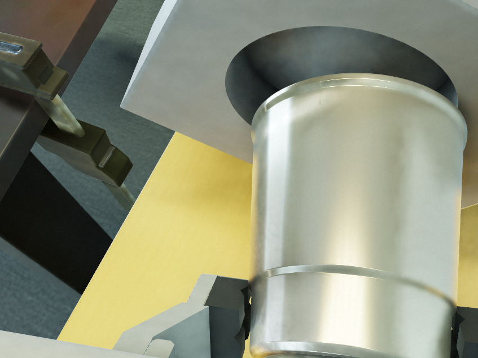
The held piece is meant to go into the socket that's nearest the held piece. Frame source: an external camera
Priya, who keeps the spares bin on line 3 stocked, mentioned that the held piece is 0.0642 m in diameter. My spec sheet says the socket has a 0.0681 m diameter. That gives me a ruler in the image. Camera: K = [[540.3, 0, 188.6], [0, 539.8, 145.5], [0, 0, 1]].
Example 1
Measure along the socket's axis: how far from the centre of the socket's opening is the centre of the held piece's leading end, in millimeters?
3.9 mm
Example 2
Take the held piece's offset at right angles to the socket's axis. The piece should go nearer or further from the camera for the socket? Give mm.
Nearer, 11.1 mm.
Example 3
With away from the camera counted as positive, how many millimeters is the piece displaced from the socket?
11.1 mm
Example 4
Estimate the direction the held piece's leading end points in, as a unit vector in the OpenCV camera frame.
[0.18, -0.85, 0.50]
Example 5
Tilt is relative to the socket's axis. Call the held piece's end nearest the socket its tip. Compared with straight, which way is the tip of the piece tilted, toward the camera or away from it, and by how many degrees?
Away from the camera, 2°
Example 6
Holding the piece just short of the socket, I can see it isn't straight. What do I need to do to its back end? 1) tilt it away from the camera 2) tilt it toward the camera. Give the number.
1
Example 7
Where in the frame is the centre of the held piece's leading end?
[353, 136]
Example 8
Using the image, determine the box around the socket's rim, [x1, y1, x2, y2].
[225, 26, 457, 159]
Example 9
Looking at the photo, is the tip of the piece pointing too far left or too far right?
It's pointing too far left.
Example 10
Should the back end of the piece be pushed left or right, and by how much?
Left, 6°
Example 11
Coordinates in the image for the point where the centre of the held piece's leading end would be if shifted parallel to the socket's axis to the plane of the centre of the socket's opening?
[354, 126]
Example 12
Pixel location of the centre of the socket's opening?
[333, 103]
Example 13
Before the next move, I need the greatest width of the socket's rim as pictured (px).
234 px
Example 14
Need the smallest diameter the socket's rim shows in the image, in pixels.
130 px
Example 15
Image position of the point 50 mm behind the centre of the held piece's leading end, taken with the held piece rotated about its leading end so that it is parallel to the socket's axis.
[328, 290]
